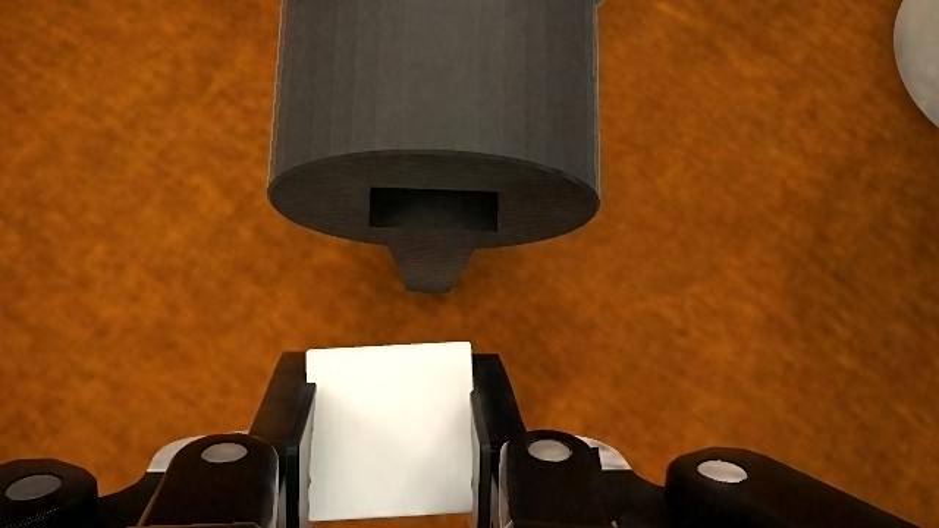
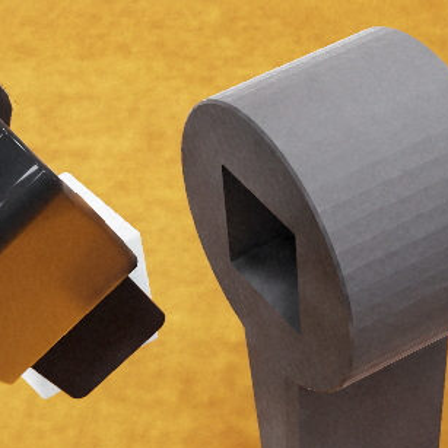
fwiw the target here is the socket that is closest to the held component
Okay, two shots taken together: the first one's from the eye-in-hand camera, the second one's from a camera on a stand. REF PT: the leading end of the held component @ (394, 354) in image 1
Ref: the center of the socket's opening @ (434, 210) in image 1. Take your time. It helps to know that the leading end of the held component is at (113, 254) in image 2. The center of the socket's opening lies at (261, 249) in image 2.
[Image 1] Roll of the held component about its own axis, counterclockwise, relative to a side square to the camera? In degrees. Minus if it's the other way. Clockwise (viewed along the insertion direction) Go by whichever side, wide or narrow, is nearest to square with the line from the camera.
4
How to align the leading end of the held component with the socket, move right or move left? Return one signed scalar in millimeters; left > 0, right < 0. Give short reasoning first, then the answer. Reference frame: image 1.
Leading end at (394, 354), socket at (434, 210)
Gap along the axis ≈ 27.0 mm
Pushed straight in, it lands at (401, 194)
Its miss has a component of 33.9 px left
Scale that way ≈ 5.76 px/mm
Offset = 33.9 / 5.76 = 5.9 mm
Answer: -5.9
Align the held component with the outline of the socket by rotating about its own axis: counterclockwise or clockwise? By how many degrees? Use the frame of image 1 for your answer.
Clockwise, 3 degrees
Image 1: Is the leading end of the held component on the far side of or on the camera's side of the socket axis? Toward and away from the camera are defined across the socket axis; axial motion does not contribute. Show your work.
Image 1: leading end at (394, 354), socket at (434, 210)
Image 2: leading end at (113, 254), socket at (261, 249)
Let g be the gap along the axis, d the offset away from image 1's camera, and s the offset to the right in image 1
s ≈ -5.9 mm
In image 1 it looks 23.3 mm out along the axis: 0.96 g + 0.28 d + 0.01 s = 23.3
In image 2 it looks -10.5 mm across the axis (down is positive): 0.69 d + 0.72 s = -10.5
Solving: g = 27.0 mm, d = -9.1 mm
Answer: Camera's side
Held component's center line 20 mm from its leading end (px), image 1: (399, 482)
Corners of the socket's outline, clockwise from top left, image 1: (360, 186), (511, 192), (497, 231), (368, 226)
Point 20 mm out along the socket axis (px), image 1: (431, 321)
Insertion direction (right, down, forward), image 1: [0.02, -0.97, 0.22]
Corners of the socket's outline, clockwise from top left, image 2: (221, 162), (295, 234), (301, 336), (230, 263)
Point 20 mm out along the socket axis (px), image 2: (167, 293)
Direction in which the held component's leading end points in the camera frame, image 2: [0.82, -0.46, 0.34]
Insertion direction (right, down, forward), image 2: [0.86, -0.41, 0.29]
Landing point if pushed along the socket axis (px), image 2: (241, 195)
